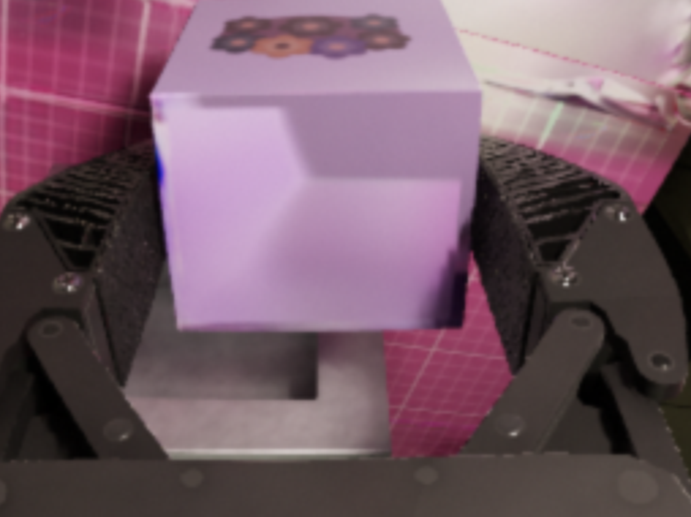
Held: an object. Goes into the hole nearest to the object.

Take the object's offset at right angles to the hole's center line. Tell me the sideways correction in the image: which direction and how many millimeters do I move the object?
Left, 36 mm

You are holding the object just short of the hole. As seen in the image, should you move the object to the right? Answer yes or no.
No

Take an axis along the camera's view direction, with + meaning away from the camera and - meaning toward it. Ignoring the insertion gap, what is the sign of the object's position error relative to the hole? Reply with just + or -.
-

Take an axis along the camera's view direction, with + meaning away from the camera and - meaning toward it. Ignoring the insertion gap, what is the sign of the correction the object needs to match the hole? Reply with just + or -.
+

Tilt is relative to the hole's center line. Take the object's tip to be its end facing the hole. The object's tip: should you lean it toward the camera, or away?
away

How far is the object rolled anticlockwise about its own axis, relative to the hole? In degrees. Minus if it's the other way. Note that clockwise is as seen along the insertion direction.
0

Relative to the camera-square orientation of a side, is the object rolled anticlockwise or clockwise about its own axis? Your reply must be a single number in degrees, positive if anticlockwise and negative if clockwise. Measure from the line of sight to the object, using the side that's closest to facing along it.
-1

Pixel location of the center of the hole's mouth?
(199, 306)

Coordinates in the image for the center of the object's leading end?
(320, 254)

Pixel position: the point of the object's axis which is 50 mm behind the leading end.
(315, 78)

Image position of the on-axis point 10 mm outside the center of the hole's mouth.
(195, 284)

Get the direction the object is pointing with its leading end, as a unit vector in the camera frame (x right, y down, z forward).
[-0.01, 0.87, 0.49]

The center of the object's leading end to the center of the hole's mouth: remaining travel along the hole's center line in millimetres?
32 mm

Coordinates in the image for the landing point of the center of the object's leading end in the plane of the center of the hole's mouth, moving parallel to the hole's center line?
(322, 331)

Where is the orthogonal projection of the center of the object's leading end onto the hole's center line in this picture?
(184, 229)

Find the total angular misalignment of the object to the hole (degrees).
9°
